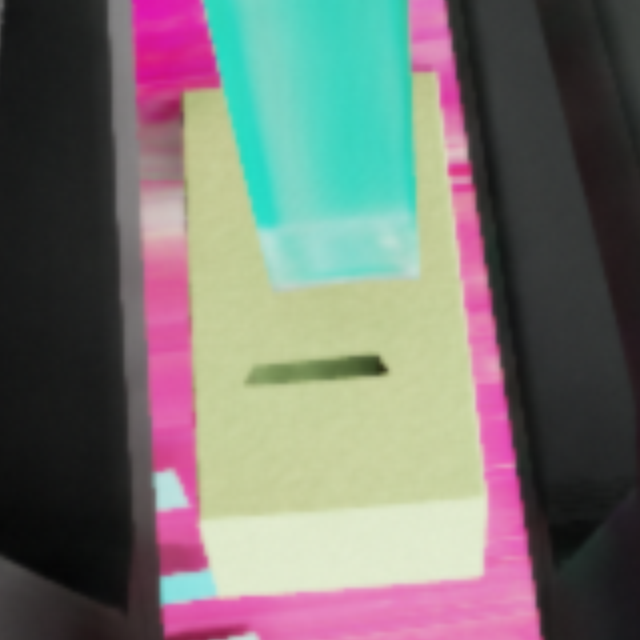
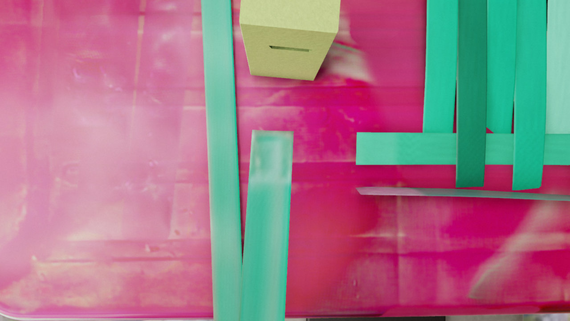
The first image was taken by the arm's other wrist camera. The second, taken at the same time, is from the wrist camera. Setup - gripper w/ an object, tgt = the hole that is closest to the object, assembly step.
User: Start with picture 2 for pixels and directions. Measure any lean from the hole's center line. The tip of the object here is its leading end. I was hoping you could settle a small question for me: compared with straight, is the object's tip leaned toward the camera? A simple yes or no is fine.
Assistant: No

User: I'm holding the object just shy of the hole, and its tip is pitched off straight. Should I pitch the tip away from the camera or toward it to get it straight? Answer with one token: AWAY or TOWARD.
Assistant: TOWARD

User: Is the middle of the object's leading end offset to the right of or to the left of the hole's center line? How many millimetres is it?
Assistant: Left, 4.3 mm

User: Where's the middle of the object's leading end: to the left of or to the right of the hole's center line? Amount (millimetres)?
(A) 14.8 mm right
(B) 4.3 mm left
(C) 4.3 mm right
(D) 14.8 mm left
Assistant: B

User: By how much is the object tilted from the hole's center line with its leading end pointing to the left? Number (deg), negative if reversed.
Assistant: 1

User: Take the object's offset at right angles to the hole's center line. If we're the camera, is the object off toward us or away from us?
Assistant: toward us
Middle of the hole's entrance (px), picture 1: (315, 370)
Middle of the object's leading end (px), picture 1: (345, 284)
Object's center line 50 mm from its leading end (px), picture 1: (322, 92)
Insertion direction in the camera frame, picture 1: [0.03, 0.65, 0.76]
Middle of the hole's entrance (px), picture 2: (290, 49)
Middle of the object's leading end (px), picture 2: (273, 129)
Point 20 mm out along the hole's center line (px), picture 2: (286, 99)
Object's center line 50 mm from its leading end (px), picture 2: (263, 269)
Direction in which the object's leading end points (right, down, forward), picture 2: [0.06, -0.98, 0.18]
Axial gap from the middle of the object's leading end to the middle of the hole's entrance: 33.2 mm
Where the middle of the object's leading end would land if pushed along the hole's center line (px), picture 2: (280, 41)
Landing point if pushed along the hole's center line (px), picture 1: (356, 412)
